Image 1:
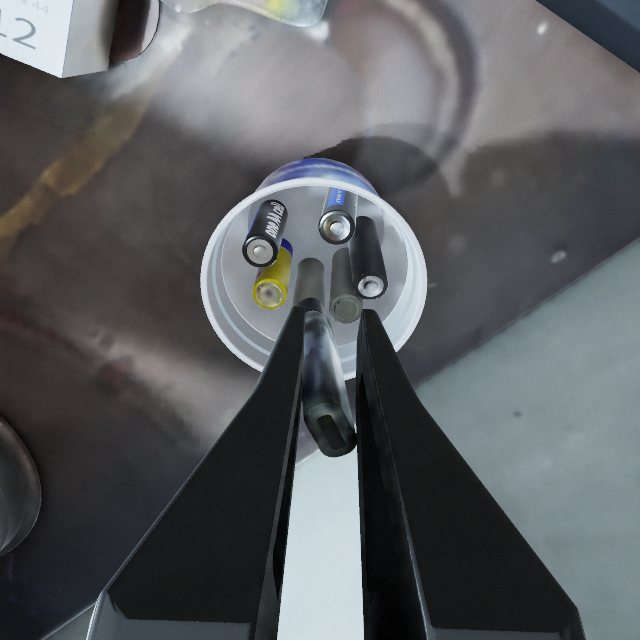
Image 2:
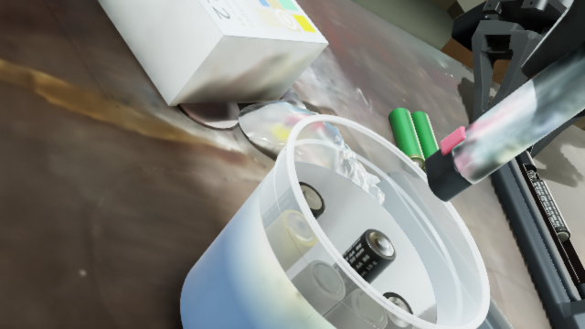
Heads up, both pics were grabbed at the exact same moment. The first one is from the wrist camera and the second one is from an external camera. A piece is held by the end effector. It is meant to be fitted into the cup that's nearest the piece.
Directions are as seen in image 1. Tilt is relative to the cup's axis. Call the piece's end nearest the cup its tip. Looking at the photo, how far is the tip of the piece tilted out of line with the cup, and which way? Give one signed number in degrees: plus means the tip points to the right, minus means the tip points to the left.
-5.1°
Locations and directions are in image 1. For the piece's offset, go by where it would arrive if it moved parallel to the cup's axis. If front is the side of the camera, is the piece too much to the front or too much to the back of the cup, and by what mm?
Too much to the back, 1.0 mm.
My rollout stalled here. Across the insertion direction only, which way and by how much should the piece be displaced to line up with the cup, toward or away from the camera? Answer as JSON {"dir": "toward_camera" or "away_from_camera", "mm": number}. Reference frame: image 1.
{"dir": "toward_camera", "mm": 1.0}
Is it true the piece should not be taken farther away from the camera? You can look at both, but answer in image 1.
Yes
